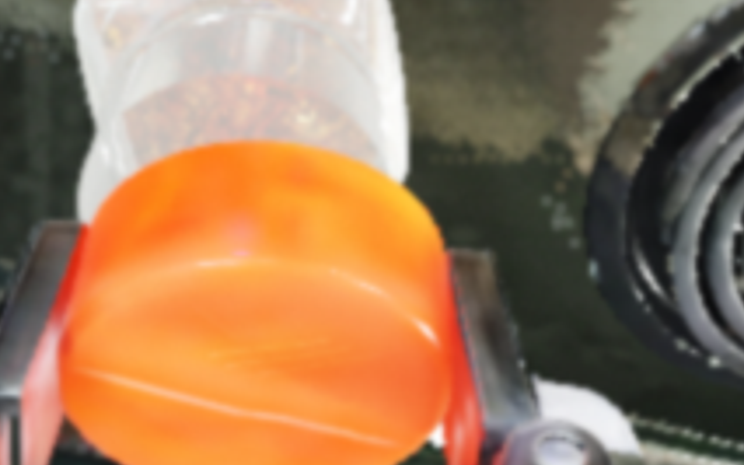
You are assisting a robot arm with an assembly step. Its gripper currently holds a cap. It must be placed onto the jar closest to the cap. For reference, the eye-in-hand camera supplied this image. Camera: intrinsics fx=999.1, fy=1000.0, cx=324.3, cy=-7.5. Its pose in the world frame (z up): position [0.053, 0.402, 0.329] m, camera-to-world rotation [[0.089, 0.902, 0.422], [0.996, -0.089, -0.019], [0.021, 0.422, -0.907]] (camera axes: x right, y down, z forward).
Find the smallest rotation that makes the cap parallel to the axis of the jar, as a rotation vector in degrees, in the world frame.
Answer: [-3, -10, 0]
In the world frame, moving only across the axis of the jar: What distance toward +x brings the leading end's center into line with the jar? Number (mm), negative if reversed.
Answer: -5.2
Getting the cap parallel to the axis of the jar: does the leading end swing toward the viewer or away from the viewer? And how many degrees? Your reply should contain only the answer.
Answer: Away, 11°
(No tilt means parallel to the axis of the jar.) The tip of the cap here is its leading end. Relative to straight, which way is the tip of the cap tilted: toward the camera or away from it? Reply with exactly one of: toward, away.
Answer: toward
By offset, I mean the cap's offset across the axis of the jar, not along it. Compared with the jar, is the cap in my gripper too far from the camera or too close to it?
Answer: It's too far from the camera.
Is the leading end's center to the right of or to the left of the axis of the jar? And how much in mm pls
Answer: Right, 5.1 mm
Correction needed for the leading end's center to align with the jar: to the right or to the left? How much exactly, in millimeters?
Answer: Left, 5.1 mm
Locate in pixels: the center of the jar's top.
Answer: (236, 212)
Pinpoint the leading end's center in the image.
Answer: (264, 268)
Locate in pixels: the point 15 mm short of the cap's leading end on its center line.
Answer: (258, 352)
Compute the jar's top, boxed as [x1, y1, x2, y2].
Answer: [79, 74, 393, 332]
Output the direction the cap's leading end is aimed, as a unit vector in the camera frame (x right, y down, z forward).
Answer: [0.01, -0.58, 0.82]
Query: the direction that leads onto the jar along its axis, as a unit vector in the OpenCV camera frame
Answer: [-0.02, -0.42, 0.91]
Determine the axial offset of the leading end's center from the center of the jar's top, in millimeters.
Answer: 7.8 mm
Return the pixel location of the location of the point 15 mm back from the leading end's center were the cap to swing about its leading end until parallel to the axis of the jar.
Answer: (261, 339)
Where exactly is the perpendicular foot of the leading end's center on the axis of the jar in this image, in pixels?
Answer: (233, 244)
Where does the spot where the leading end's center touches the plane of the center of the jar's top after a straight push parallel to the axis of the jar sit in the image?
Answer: (266, 236)
